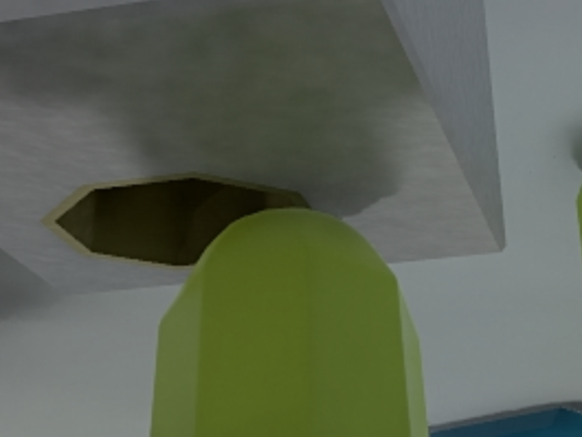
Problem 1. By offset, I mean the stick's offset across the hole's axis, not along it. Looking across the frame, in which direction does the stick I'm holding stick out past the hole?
To the right.
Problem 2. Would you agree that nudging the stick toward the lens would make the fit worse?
Yes
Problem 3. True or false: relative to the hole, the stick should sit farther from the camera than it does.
True
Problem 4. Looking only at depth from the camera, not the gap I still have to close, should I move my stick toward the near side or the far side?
Toward the far side.
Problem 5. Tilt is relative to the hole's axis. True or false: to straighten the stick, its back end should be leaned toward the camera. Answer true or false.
false
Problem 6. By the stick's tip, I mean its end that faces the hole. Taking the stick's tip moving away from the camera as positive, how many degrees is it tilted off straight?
22.1°
